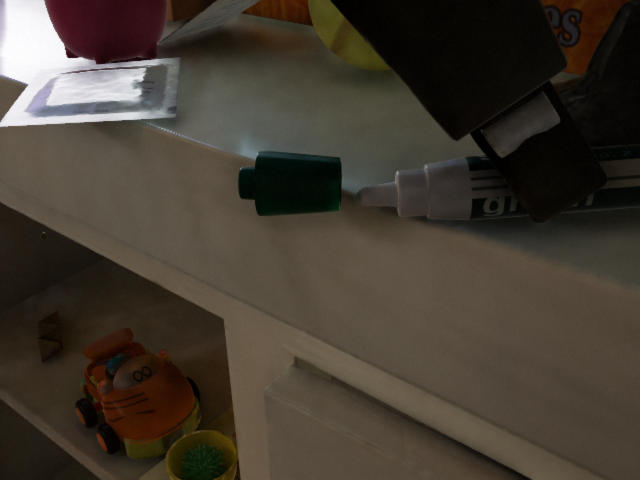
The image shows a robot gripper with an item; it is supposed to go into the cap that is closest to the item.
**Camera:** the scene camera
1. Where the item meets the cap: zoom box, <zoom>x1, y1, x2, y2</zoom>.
<zoom>300, 110, 470, 280</zoom>
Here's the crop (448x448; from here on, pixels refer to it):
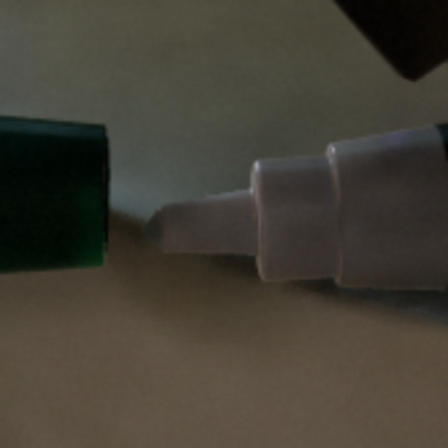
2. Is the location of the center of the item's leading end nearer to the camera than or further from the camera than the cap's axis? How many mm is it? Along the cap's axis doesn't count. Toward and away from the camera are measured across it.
Unclear from this view: probably between 17 mm nearer and 8 mm further. I'd look again from closer, or from another side.
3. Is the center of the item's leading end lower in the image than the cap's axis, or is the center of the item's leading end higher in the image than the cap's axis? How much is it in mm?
4 mm lower
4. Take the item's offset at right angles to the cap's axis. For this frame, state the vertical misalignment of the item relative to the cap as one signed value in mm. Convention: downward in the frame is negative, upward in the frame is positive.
-4 mm
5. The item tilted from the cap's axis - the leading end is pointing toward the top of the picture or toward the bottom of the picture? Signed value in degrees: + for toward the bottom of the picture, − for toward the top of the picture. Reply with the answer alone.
5
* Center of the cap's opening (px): (106, 196)
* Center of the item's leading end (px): (142, 230)
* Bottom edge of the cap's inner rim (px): (105, 258)
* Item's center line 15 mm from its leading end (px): (284, 219)
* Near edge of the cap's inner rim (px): (103, 195)
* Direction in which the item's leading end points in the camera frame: [-1.00, 0.07, 0.05]
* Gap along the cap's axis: 4 mm
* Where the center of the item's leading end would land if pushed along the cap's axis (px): (105, 229)
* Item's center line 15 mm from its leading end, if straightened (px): (285, 232)
